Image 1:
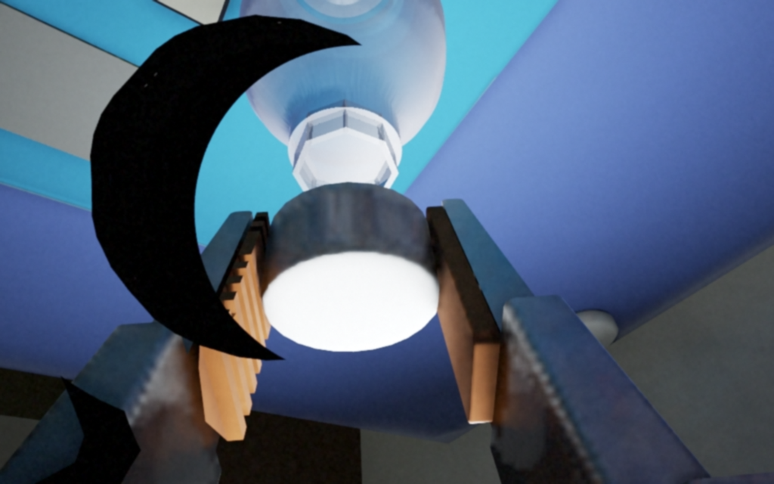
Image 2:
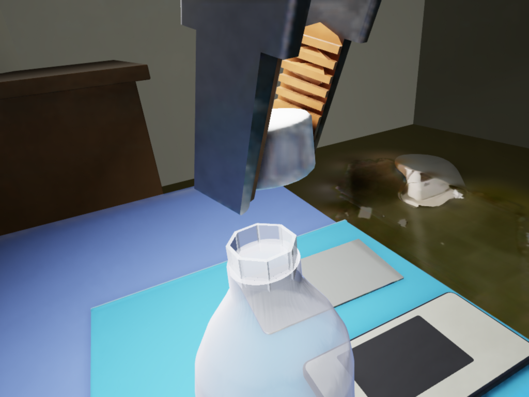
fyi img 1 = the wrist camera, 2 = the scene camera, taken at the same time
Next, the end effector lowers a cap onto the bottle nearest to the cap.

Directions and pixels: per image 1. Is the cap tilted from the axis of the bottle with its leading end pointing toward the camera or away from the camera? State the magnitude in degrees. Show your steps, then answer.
Leading end at (350,238)
10 mm back along its center line: (351,281)
If it were straight, that would be at (351,279)
The difference has a component of 1.8 px away from the camera
At about 3.66 px/mm, that's 1.8 / 3.66 = 0.5 mm
Its back end leans asin(0.5 / 10) = 3° that way, so its leading end points toward the camera
Answer: toward, 3°

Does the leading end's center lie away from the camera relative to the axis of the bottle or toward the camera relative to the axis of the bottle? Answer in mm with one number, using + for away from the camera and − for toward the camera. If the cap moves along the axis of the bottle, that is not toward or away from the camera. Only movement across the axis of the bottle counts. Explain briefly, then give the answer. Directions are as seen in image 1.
Image 1: leading end at (350,238), bottle at (346,173)
Image 2: leading end at (265,171), bottle at (261,240)
Let g be the gap along the axis, d the offset away from image 1's camera, and s the offset to the right in image 1
s ≈ 0.4 mm
In image 1 it looks 12.0 mm out along the axis: 0.61 g + 0.79 d = 12.0
In image 2 it looks 3.7 mm across the axis (right is positive): -0.77 d - 0.64 s = 3.7
Solving: g = 26.3 mm, d = -5.1 mm
Answer: -5.1

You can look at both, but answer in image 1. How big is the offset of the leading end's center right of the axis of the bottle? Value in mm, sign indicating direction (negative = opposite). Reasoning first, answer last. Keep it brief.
Leading end at (350,238), bottle at (346,173)
Gap along the axis ≈ 26.3 mm
Pushed straight on, it lands at (347,155)
Its miss has a component of 2.0 px right
Scale that way ≈ 4.34 px/mm
Offset = 2.0 / 4.34 = 0.5 mm
Answer: +0.5

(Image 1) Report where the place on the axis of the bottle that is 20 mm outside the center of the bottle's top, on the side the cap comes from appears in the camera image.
(347,233)

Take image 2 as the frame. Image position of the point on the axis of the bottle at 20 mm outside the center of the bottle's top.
(255,187)

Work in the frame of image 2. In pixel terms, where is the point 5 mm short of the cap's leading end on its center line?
(263,155)

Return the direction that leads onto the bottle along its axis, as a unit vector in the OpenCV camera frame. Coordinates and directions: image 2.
[0.10, 0.90, 0.43]

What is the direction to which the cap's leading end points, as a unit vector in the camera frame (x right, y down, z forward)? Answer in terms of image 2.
[0.14, 0.90, 0.40]

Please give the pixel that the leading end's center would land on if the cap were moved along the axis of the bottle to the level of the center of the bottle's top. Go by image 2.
(273,244)
